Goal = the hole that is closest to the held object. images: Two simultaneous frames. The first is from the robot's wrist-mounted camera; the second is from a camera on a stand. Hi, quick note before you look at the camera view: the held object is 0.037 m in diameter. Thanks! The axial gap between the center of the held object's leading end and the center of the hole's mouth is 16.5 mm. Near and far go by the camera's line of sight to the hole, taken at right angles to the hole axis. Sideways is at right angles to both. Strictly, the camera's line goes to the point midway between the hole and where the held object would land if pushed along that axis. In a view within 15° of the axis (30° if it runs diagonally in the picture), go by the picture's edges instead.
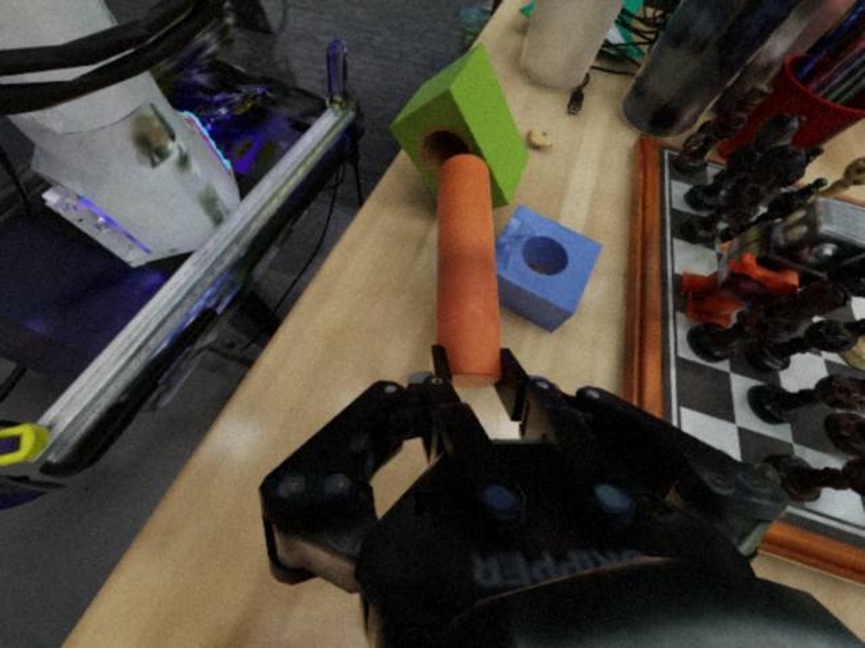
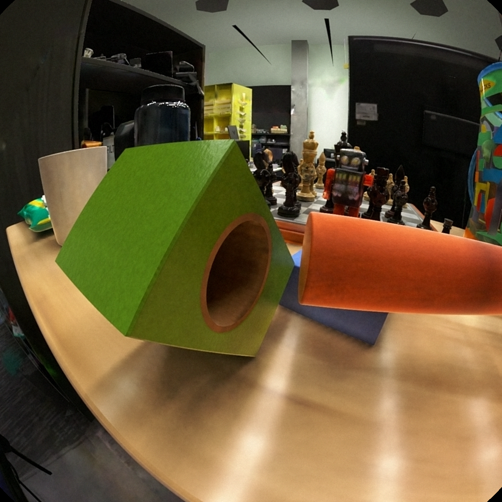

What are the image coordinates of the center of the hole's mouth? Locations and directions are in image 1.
(446, 158)

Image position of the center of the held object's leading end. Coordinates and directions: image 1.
(463, 176)

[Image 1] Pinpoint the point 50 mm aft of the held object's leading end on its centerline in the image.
(464, 231)

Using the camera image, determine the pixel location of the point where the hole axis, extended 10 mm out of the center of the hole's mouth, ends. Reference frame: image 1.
(441, 166)

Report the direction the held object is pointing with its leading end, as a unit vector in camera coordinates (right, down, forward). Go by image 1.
[0.02, -0.92, 0.39]

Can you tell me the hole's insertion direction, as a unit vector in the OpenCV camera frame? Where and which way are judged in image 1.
[0.39, -0.83, 0.41]

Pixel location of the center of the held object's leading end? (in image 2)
(304, 257)

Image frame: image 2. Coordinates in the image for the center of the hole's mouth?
(242, 275)

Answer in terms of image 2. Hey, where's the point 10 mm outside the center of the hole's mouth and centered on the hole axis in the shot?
(266, 283)

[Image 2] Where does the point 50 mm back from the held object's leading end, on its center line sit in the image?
(413, 271)

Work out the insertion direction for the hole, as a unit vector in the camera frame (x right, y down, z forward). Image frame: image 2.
[-0.85, -0.24, 0.46]

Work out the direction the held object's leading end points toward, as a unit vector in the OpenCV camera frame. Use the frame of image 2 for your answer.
[-0.98, -0.12, 0.13]

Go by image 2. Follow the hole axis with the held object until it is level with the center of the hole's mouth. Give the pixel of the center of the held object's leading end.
(267, 247)

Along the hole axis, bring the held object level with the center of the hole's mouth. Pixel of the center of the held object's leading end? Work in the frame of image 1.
(471, 162)

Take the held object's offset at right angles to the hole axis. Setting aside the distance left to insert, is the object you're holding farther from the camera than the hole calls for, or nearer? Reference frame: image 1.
Nearer

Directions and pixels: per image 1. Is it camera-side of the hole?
Yes.

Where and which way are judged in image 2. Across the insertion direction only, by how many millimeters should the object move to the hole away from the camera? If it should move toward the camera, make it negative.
-14.6 mm

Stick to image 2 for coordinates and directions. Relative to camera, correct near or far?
Near
